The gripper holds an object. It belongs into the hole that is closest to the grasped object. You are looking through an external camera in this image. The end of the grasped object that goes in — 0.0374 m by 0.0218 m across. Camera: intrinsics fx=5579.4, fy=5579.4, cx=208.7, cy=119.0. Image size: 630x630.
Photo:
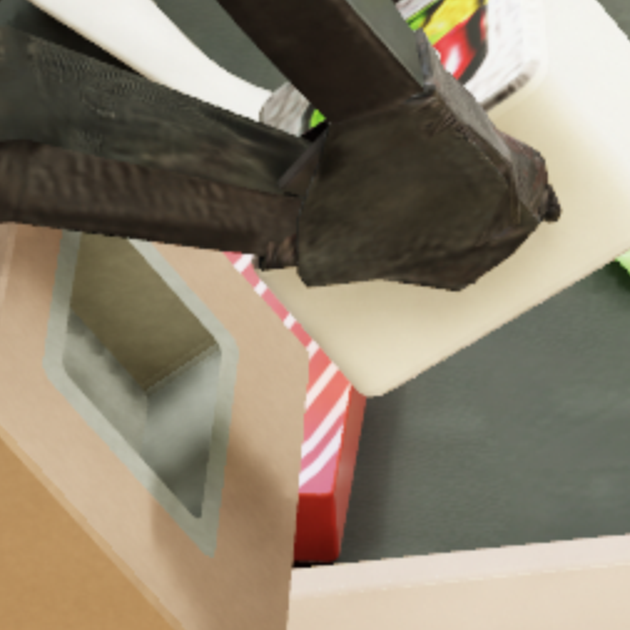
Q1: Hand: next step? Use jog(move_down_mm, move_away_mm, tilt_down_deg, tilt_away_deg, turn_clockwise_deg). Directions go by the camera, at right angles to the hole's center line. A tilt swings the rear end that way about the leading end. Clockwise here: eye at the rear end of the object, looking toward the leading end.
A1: jog(-0.8, 3.8, -1, 0, 2)
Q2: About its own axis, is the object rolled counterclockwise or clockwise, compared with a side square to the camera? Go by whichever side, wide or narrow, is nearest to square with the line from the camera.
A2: Counterclockwise
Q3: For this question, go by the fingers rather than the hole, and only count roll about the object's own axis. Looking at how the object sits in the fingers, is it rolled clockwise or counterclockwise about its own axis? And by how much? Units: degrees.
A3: Clockwise, 11°
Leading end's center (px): [307, 254]
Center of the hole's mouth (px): [143, 356]
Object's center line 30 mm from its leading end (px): [536, 106]
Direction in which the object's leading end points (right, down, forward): [-0.79, 0.52, 0.31]
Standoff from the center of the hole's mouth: 23.2 mm
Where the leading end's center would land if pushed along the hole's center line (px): [137, 369]
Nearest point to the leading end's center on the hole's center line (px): [312, 242]
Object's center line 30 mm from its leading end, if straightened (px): [534, 102]
